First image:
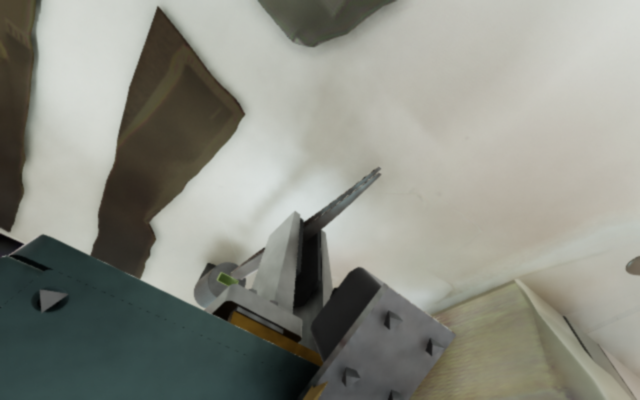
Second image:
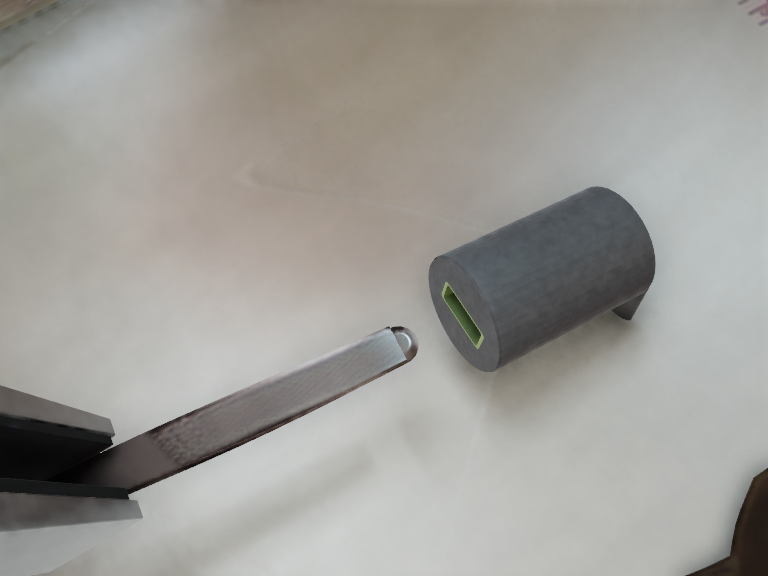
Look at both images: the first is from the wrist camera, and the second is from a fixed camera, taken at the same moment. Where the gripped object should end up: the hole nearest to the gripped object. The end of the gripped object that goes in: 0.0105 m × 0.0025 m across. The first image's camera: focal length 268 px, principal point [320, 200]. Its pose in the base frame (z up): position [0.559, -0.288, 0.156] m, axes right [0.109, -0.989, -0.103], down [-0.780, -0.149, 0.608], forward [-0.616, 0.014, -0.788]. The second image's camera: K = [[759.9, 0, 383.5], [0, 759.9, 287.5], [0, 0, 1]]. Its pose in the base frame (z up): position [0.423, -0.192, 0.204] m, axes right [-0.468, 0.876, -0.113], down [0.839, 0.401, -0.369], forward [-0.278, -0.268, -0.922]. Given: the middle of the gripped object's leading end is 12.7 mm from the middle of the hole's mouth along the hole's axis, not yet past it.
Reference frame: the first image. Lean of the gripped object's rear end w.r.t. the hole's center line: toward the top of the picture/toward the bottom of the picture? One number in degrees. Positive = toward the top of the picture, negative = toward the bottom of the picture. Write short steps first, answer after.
Leading end at [233, 277]
50 mm back along its center line: [268, 253]
If it were straight, that would be at [261, 260]
The difference has a component of 8.6 px toward the top of the picture
At about 1.52 px/mm, that's 8.6 / 1.52 = 5.7 mm
Its rear end leans asin(5.7 / 50) = 7° that way, so its leading end points toward the bottom of the picture
So: 7
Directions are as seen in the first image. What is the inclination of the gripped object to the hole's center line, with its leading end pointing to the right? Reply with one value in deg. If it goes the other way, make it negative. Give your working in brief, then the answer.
Leading end at [233, 277]
50 mm back along its center line: [268, 253]
If it were straight, that would be at [261, 260]
The difference has a component of 7.0 px to the right
At about 1.47 px/mm, that's 7.0 / 1.47 = 4.8 mm
Its rear end leans asin(4.8 / 50) = 6° that way, so its leading end points to the left
So: -6
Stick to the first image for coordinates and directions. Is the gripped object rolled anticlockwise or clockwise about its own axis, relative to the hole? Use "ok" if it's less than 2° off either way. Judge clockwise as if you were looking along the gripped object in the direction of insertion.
ok
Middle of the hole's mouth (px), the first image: [228, 280]
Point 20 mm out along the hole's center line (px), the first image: [237, 274]
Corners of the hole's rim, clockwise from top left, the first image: [221, 272], [237, 280], [234, 288], [217, 280]
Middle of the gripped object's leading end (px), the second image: [416, 336]
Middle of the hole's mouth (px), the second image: [461, 315]
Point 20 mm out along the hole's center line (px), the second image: [388, 351]
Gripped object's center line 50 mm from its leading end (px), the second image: [213, 433]
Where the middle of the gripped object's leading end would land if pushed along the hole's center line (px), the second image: [462, 313]
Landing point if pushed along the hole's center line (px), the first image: [227, 281]
